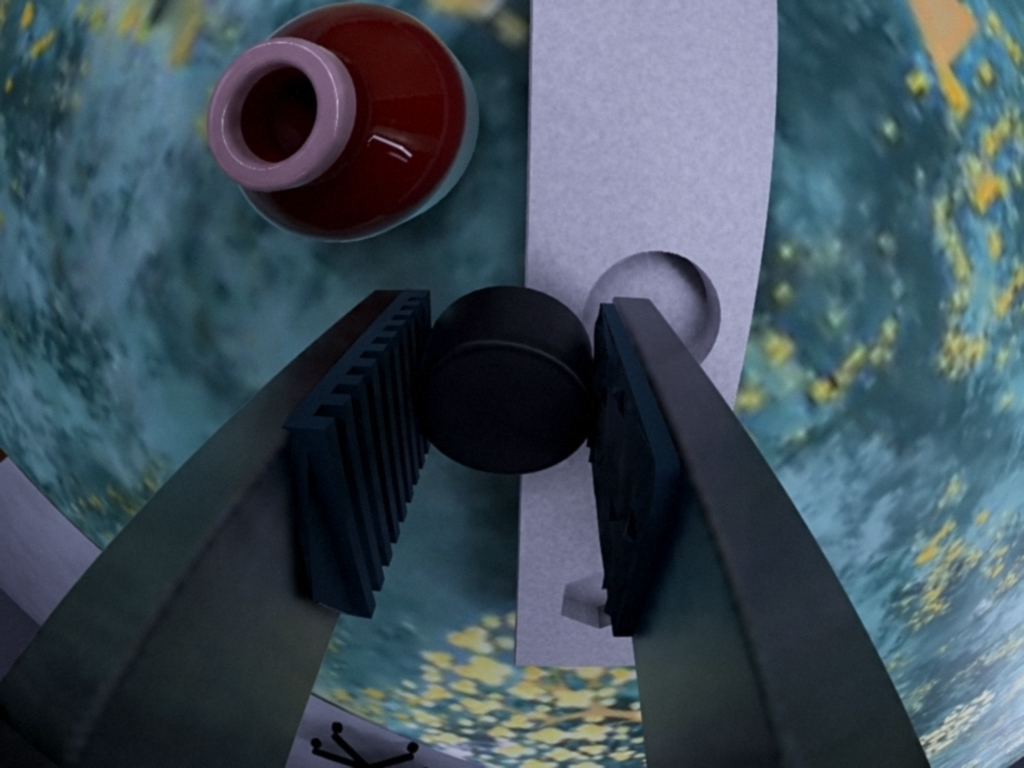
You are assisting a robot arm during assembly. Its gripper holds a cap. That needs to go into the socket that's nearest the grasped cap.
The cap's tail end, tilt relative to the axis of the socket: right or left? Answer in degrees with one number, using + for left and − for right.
4
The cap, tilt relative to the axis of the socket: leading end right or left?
right
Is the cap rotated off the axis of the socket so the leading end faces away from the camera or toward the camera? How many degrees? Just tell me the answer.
toward, 12°
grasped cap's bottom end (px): (509, 358)
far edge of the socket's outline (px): (665, 384)
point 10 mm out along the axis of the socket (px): (666, 341)
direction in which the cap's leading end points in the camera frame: [0.06, -0.62, 0.78]
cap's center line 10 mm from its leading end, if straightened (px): (505, 386)
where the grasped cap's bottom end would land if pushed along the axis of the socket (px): (513, 328)
